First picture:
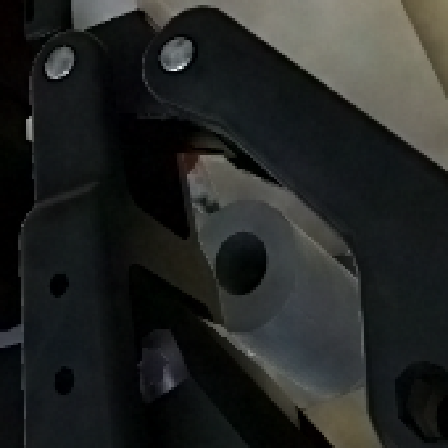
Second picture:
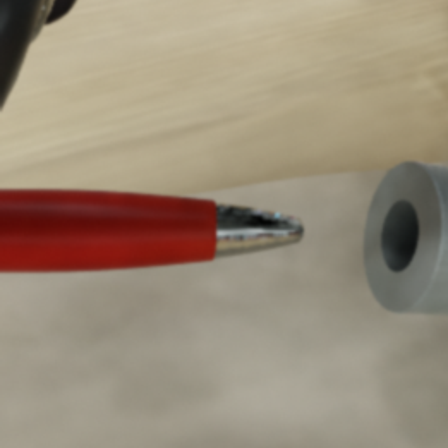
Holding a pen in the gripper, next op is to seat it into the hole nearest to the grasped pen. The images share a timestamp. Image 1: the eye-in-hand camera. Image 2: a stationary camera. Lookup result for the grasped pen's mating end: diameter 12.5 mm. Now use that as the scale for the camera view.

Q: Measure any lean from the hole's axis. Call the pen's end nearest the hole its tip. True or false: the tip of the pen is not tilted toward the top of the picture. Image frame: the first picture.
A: True
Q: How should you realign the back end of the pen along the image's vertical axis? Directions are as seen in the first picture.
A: Tilt it down
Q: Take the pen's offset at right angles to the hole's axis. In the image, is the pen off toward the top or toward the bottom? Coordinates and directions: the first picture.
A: Top
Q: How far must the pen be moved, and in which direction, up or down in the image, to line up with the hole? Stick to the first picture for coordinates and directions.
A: 5.4 mm down
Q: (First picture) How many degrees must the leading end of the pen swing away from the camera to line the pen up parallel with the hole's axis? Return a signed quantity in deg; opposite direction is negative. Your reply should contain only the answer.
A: +6
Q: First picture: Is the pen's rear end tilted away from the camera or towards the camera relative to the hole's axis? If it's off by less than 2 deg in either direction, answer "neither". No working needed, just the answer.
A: away
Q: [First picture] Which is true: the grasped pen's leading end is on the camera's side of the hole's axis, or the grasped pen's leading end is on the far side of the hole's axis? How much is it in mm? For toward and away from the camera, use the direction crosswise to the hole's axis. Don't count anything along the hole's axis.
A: far side, 0.8 mm
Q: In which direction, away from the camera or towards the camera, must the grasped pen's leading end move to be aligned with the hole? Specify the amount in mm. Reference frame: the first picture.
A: towards, 0.8 mm
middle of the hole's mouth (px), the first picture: [240, 262]
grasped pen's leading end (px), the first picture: [211, 207]
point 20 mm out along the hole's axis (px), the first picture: [192, 225]
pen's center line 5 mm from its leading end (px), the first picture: [200, 191]
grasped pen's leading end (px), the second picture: [302, 230]
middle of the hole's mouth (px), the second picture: [399, 235]
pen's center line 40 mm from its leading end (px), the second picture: [49, 230]
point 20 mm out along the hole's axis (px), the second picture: [297, 225]
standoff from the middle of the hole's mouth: 16.8 mm
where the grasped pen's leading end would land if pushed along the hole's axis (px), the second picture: [384, 238]
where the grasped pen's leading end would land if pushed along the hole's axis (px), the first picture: [250, 238]
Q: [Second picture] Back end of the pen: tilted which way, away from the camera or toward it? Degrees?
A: Away from the camera, 12°
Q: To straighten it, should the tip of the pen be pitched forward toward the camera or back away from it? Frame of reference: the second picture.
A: The tip should be pitched back away from the camera.
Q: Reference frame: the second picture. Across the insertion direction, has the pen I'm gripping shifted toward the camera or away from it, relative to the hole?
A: It has shifted away from the camera.
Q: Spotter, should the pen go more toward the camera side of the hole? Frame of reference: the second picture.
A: Yes
